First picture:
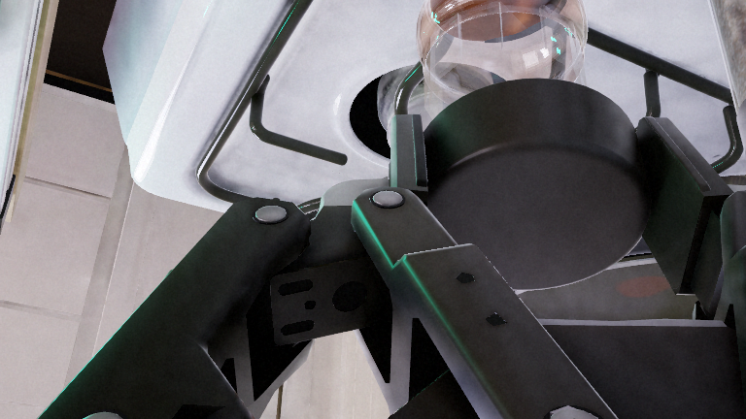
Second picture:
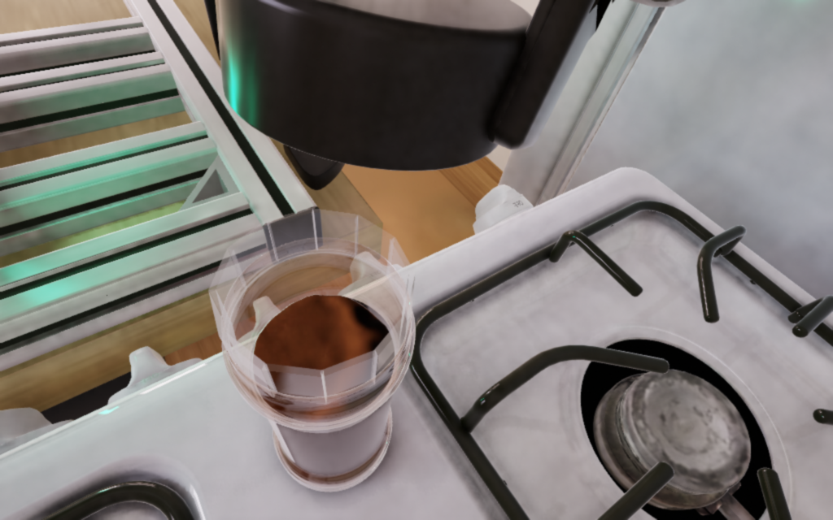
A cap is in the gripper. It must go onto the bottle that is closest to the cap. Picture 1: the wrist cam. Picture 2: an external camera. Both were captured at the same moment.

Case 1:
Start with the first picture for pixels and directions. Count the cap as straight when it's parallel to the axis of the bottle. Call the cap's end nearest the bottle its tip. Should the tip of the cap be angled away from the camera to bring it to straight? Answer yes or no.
no
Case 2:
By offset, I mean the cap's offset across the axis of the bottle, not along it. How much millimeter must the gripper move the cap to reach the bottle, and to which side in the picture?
3.6 mm to the left
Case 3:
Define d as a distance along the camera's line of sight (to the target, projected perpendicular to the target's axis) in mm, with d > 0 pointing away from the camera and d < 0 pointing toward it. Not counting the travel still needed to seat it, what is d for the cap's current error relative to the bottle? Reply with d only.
-20.3
